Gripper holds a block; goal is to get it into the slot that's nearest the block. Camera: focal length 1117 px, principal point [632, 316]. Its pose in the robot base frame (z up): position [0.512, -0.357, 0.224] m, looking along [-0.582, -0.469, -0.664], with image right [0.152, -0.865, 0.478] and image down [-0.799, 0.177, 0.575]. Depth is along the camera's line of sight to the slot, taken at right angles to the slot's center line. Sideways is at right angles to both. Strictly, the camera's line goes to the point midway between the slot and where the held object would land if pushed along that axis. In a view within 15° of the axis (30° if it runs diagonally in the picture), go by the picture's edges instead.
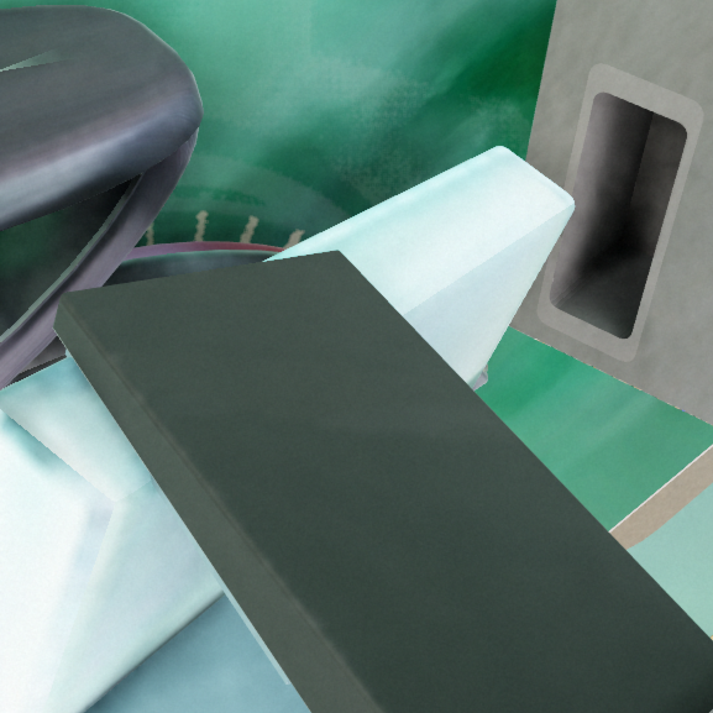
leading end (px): [486, 272]
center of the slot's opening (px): [613, 221]
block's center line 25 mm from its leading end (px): [398, 332]
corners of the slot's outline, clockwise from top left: [596, 88], [690, 127], [629, 342], [547, 303]
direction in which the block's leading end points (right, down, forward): [0.39, -0.37, 0.84]
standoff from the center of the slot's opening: 29.1 mm
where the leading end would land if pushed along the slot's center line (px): [571, 210]
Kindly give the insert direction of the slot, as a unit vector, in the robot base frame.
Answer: [-0.07, -0.82, -0.57]
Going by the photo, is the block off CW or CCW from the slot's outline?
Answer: It's off 14° CW.
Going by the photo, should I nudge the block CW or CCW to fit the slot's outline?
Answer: Nudge it 14° CCW.
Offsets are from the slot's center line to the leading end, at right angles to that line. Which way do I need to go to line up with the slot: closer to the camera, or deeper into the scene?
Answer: Closer to the camera.
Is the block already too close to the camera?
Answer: No
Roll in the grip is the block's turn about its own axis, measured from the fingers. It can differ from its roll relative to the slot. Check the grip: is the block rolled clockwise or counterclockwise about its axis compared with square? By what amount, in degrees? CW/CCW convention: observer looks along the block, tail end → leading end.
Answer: 1 degree clockwise
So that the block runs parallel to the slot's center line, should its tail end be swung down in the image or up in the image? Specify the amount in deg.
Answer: 1 degree down
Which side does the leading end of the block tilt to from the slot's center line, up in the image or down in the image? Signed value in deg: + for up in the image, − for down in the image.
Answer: -1
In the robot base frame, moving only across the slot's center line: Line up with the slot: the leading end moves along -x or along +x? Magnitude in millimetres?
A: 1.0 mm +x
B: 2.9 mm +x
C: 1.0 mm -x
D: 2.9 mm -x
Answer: A
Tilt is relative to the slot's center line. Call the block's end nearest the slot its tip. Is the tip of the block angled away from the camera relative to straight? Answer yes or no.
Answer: yes
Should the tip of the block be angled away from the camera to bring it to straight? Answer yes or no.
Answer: no
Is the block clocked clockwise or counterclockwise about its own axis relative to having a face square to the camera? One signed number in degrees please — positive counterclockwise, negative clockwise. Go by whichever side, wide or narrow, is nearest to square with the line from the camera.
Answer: 23
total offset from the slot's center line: 8.6 mm
